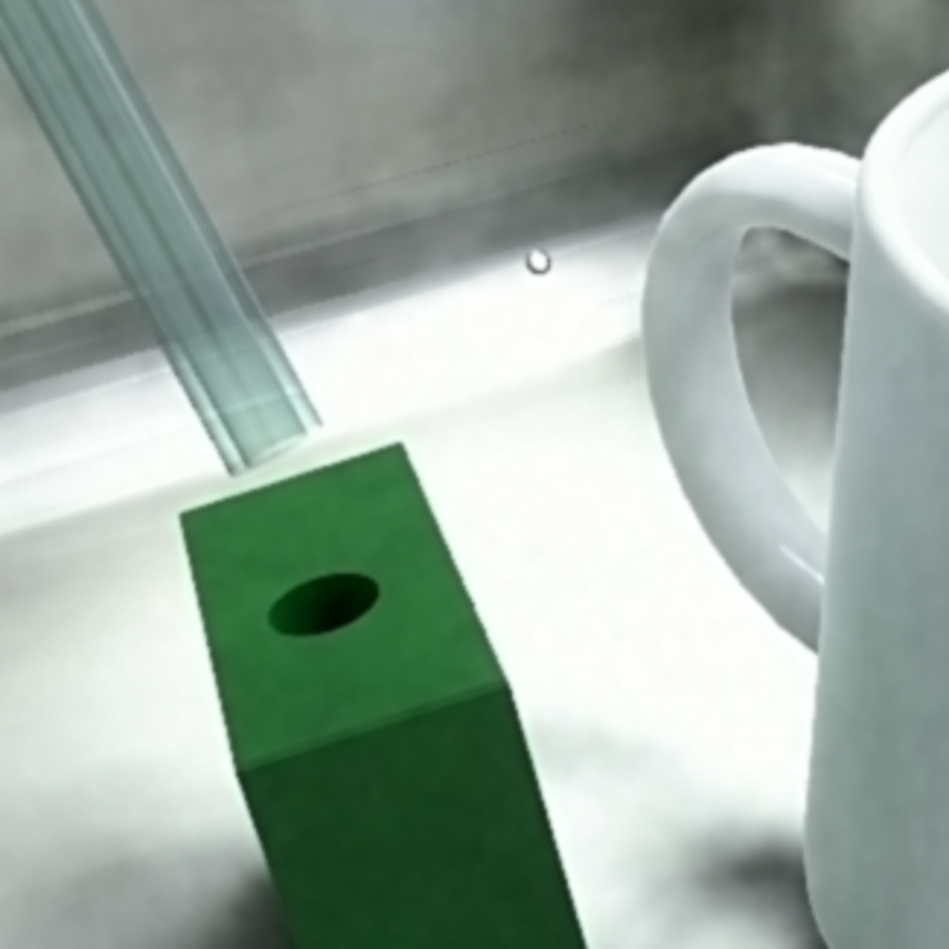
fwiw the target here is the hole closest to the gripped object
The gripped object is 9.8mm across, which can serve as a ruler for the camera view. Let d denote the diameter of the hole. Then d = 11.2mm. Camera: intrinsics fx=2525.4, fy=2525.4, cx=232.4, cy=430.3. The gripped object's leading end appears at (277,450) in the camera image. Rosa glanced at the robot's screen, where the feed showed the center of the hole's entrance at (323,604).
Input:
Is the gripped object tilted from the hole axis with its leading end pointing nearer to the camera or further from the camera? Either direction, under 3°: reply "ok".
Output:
Nearer

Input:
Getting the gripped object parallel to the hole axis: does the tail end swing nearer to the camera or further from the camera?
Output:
Nearer

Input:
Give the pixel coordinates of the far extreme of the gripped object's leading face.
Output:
(277,442)

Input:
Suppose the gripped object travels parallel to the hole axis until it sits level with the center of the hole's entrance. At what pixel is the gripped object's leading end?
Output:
(332,620)

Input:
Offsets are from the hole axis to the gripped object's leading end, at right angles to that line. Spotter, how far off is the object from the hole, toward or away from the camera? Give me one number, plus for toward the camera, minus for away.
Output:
+4 mm

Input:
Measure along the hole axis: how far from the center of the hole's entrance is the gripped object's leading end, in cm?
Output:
1.9 cm

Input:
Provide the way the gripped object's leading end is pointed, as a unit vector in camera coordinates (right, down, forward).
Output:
[0.47, 0.87, 0.12]

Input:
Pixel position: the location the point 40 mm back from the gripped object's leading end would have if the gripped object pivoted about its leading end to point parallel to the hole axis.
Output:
(148,50)

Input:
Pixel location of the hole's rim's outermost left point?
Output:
(268,622)

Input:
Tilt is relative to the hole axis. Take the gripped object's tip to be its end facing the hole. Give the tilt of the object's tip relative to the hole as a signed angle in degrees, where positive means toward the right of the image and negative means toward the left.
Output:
+10.5°
